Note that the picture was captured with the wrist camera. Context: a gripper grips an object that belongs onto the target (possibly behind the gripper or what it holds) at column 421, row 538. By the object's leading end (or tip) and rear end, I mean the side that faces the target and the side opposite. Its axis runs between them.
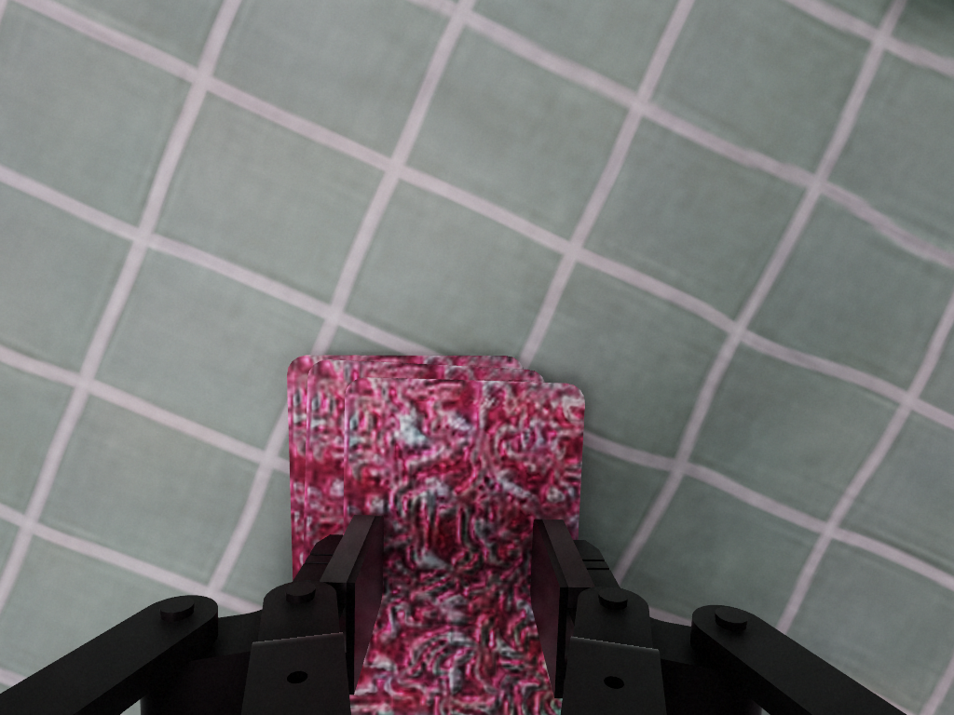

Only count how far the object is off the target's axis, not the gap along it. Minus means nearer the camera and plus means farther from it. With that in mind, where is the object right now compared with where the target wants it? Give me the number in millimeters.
+3.3 mm

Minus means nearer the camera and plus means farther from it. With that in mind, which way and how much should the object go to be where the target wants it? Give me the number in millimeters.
-3.3 mm

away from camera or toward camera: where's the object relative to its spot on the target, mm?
away from camera, 3.3 mm

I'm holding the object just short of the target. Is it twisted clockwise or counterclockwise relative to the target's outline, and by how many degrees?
Counterclockwise, 2 degrees.
